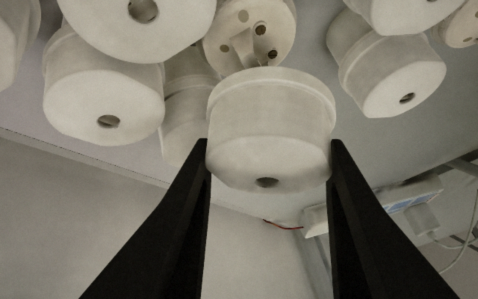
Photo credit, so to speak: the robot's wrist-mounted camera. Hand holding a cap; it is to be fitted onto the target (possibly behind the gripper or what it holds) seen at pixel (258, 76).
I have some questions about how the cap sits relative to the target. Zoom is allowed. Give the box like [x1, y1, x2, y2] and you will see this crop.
[170, 50, 370, 250]
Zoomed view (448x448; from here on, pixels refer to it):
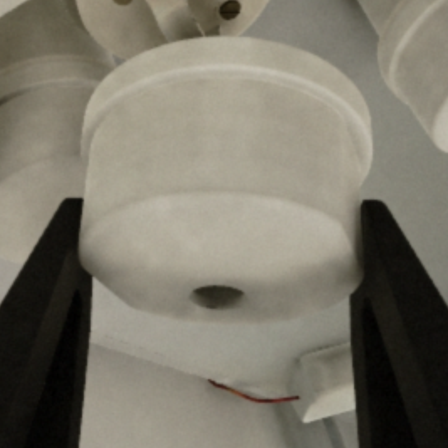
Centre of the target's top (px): [198, 59]
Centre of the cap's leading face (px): [223, 139]
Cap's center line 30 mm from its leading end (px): [218, 291]
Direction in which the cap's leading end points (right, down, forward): [0.08, -0.86, 0.50]
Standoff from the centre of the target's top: 16 mm
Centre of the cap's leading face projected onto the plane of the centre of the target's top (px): [198, 75]
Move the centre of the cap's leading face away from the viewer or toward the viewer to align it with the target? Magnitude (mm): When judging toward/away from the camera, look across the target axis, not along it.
Toward, 4 mm
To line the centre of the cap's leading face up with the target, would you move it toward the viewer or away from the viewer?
Toward
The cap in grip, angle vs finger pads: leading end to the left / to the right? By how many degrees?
Right, 1°
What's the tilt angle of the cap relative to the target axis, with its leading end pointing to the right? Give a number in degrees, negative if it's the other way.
18
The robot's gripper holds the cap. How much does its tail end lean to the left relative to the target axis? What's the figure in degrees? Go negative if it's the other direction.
18
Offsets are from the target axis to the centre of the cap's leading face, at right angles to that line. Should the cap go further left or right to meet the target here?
right
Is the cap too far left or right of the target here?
left
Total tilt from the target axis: 19°
